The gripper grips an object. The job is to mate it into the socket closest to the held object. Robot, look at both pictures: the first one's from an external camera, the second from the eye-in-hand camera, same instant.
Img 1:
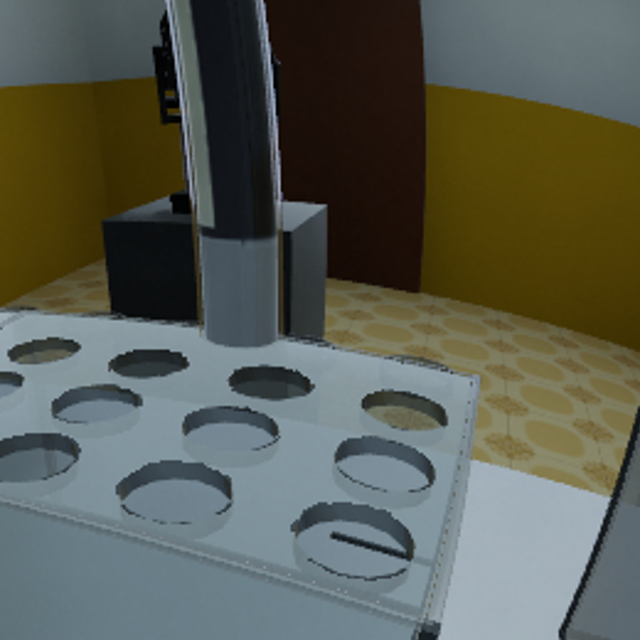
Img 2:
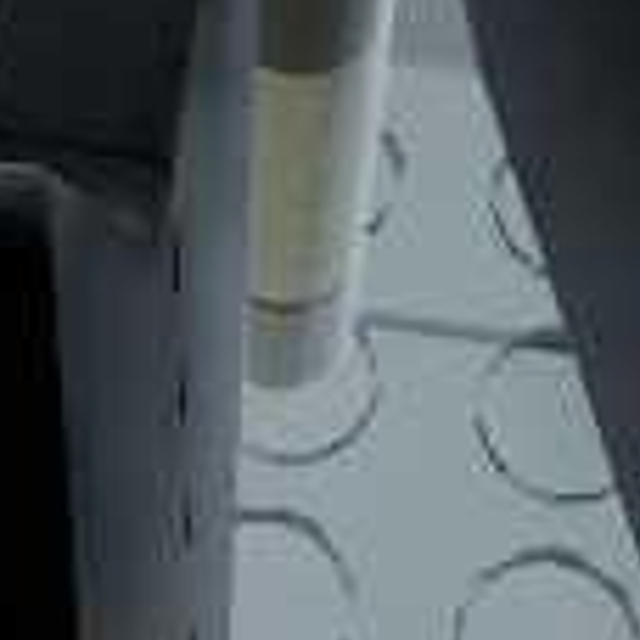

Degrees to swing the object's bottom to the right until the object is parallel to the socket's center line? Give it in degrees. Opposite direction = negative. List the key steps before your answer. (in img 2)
Bottom at (280, 328)
30 mm back along its center line: (294, 105)
If it were straight, that would be at (286, 108)
The difference has a component of 8.0 px to the right
At about 18.01 px/mm, that's 8.0 / 18.01 = 0.4 mm
Its top leans asin(0.4 / 30) = 1° that way, so its bottom points to the left
Answer: 1
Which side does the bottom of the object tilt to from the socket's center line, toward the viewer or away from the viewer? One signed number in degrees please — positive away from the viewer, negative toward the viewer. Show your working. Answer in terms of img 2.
Bottom at (280, 328)
30 mm back along its center line: (294, 105)
If it were straight, that would be at (286, 108)
The difference has a component of 3.2 px away from the viewer
At about 16.2 px/mm, that's 3.2 / 16.2 = 0.2 mm
Its top leans asin(0.2 / 30) = 0° that way
Answer: 0
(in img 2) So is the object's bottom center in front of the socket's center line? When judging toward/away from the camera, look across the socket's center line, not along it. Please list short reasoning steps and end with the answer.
Img 2: bottom at (280, 328), socket at (290, 372)
Img 1: bottom at (241, 335), socket at (230, 428)
Let g be the gap along the axis, d the offset away from img 2's camera, and s the offset to the right in img 2
s ≈ -0.8 mm
In img 2 it looks 2.7 mm out along the axis: 0.38 g + 0.93 d + 0.01 s = 2.7
In img 1 it looks 10.6 mm out along the axis: 0.89 g - 0.44 d + 0.12 s = 10.6
Solving: g = 11.2 mm, d = -1.7 mm
Answer: yes
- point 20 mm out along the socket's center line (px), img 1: (229, 262)
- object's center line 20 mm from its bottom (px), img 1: (232, 159)
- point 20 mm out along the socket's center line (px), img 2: (295, 246)
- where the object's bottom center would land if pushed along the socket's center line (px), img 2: (278, 394)
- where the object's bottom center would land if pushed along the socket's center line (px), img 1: (240, 423)
